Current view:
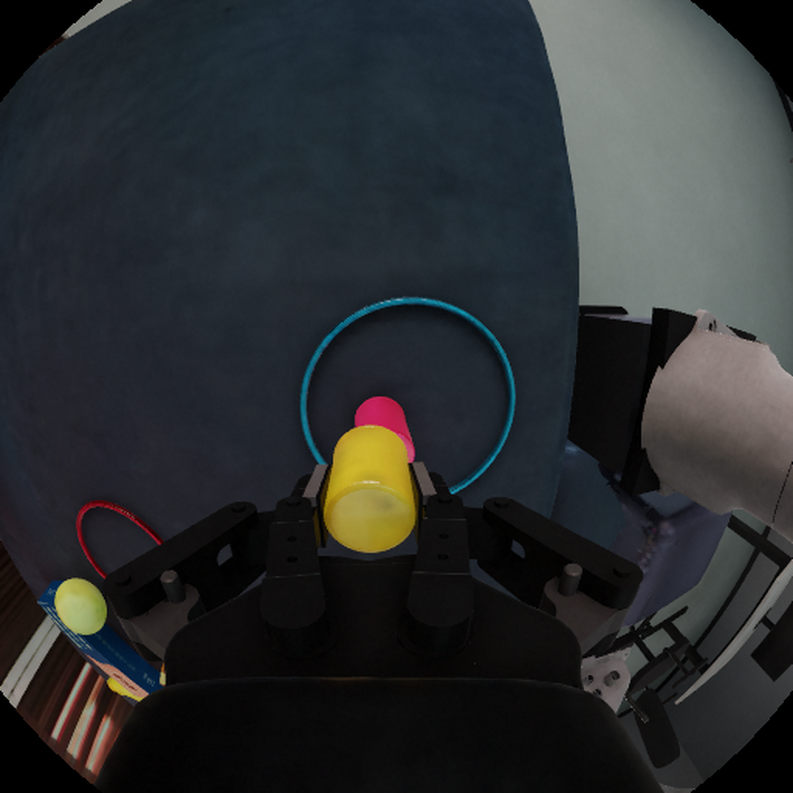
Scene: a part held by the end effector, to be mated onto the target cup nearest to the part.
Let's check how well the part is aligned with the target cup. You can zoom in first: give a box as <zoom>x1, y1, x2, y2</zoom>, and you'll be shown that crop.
<zoom>300, 390, 460, 550</zoom>
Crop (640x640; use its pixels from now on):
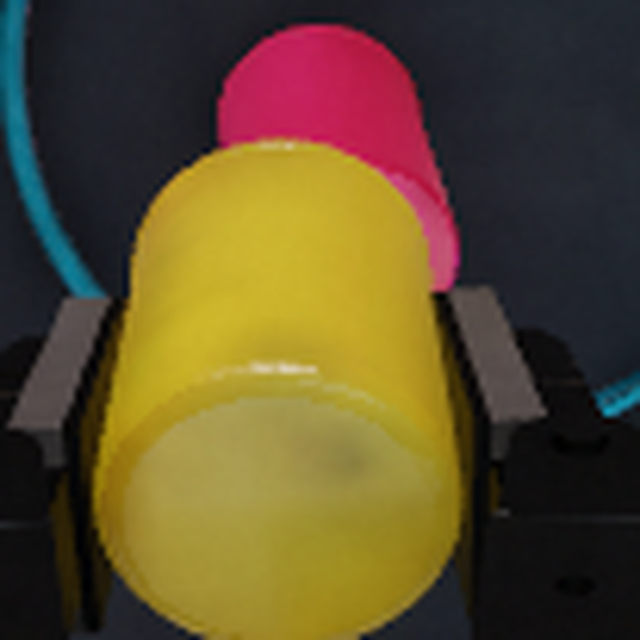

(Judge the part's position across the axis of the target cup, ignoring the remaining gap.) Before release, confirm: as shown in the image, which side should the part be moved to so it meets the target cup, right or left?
Right

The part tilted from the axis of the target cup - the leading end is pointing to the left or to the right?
Right

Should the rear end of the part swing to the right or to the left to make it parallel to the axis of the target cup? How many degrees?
Right, 3°

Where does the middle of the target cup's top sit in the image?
(350, 266)

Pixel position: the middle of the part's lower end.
(281, 278)

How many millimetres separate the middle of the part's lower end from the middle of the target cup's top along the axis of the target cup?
2.6 mm

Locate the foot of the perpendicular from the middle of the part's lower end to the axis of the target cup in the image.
(352, 274)

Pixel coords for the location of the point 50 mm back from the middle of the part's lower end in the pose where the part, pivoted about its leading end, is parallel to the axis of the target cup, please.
(310, 515)

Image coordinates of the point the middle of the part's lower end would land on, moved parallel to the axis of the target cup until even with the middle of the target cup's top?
(280, 269)
